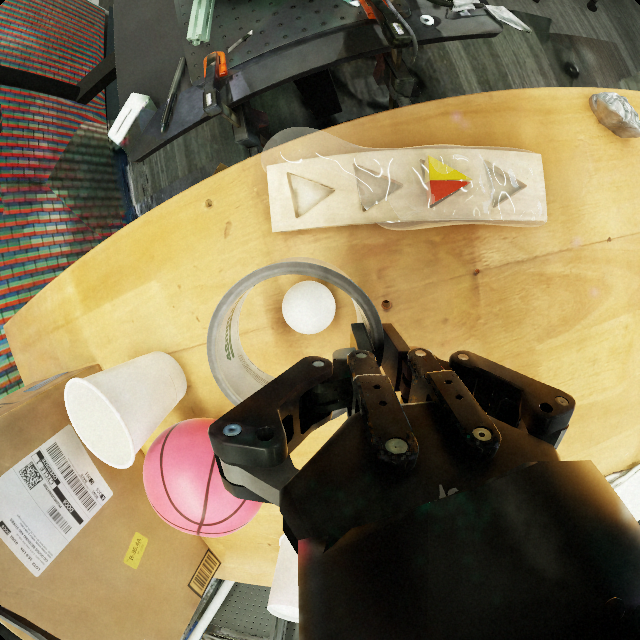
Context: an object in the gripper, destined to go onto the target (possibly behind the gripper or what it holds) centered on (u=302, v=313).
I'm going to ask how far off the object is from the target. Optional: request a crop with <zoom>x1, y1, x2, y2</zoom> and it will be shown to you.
<zoom>160, 230, 400, 470</zoom>
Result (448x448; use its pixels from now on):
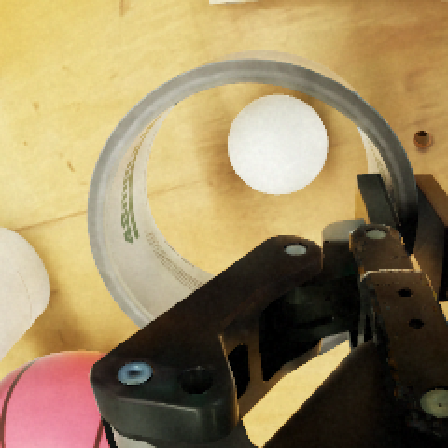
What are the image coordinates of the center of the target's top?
(266, 156)
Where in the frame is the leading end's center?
(254, 179)
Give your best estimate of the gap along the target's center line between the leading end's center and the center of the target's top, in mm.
14
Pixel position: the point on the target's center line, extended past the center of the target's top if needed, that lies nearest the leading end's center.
(256, 166)
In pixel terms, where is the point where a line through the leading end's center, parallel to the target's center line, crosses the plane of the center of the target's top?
(264, 168)
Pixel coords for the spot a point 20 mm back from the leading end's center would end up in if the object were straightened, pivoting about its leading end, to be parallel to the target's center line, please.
(238, 196)
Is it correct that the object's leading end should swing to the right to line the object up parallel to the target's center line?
Yes
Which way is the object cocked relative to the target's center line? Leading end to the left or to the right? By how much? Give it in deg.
12° left
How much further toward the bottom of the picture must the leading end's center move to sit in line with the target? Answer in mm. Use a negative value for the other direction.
-5
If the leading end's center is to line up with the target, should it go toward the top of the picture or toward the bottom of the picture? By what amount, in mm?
5 mm up
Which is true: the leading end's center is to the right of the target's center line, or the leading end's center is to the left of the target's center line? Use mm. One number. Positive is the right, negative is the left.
-1
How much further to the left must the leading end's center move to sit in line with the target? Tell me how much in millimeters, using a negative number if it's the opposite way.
-1
